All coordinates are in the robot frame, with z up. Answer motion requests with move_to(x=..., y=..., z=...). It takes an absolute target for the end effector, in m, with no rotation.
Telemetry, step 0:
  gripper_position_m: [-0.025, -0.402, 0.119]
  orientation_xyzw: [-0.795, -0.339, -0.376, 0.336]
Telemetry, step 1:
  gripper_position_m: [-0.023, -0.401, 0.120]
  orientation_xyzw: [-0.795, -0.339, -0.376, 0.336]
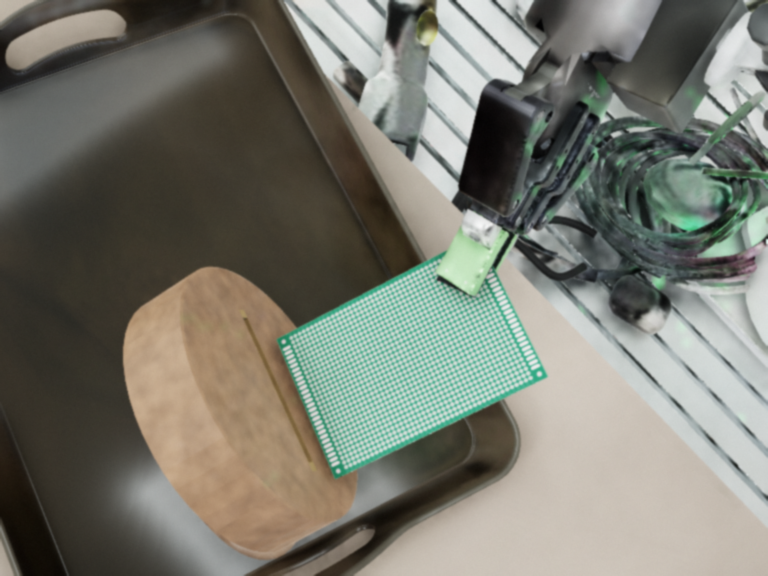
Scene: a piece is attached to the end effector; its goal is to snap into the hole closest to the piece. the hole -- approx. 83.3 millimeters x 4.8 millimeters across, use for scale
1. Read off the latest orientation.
[-0.795, -0.339, -0.376, 0.336]

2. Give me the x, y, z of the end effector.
[-0.023, -0.401, 0.120]

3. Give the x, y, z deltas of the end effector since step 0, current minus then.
[0.002, 0.001, 0.001]
